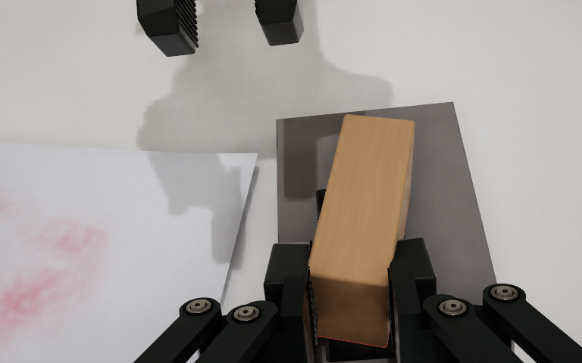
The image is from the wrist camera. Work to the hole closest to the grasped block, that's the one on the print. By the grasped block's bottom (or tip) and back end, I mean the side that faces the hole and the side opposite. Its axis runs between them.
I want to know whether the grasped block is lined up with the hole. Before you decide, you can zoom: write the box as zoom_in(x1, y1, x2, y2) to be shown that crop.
zoom_in(220, 63, 520, 363)
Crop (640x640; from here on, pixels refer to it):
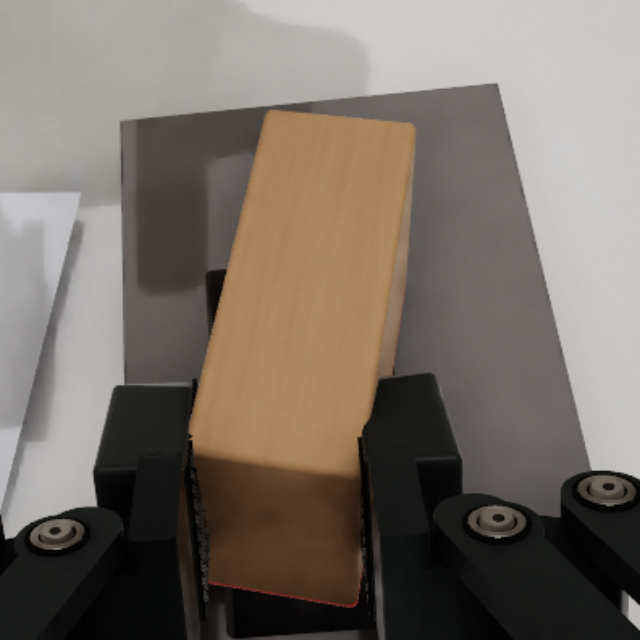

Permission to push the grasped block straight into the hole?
No. Turn the grasped block 14° counterclockwise, as seen from its back end. Then push it straight in.

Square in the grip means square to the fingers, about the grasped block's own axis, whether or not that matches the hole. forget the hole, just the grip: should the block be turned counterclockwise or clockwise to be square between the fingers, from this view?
counterclockwise

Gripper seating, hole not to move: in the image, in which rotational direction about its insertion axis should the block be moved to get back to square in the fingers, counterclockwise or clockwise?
Counterclockwise

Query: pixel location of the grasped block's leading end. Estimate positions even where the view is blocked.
(311, 422)

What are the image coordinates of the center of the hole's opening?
(308, 430)

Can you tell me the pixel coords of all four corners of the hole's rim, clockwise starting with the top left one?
(204, 270), (377, 255), (433, 624), (226, 639)

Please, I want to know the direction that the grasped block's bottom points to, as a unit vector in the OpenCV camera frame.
[0.10, 0.61, 0.79]

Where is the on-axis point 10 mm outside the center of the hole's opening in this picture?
(305, 385)

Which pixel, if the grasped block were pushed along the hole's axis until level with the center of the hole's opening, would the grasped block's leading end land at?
(311, 427)

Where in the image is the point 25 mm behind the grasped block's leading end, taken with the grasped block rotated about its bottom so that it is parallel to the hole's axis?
(304, 299)
